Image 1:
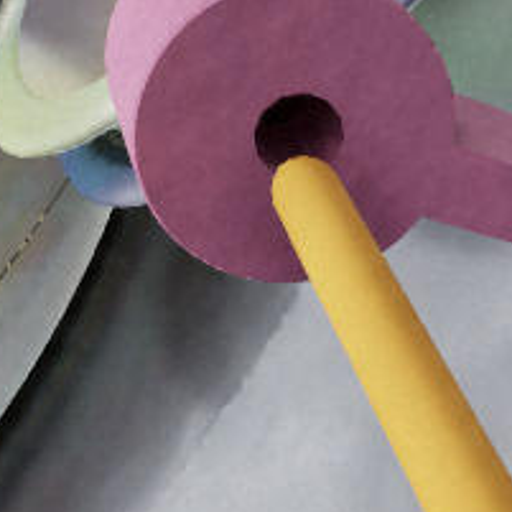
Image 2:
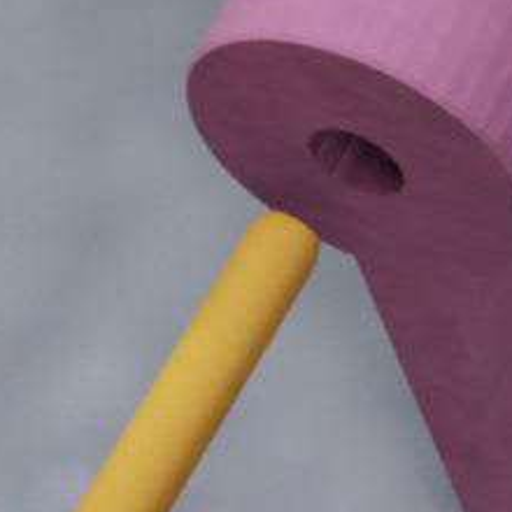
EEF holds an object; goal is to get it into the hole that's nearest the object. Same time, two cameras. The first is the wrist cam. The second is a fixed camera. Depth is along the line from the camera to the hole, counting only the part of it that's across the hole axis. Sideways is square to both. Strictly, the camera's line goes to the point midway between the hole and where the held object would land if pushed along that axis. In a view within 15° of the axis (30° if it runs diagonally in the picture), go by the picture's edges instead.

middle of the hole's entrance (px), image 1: (299, 136)
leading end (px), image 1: (299, 179)
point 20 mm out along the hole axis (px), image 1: (343, 213)
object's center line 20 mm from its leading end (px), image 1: (361, 295)
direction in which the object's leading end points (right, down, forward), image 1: [-0.38, -0.55, 0.74]
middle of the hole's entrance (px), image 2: (356, 162)
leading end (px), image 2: (293, 228)
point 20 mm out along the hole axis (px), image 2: (253, 351)
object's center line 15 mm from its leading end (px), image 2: (203, 377)
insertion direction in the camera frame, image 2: [0.42, -0.76, 0.49]
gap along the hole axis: 8.4 mm
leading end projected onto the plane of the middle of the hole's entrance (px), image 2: (335, 150)
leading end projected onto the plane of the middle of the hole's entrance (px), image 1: (283, 148)
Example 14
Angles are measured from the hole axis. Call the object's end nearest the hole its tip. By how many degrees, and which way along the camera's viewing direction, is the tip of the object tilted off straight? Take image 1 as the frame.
10° toward the camera
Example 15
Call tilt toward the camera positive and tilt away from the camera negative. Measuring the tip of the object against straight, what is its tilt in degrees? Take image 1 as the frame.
+10°
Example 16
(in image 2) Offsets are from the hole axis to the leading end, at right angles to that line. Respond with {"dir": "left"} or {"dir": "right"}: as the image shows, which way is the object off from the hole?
{"dir": "left"}
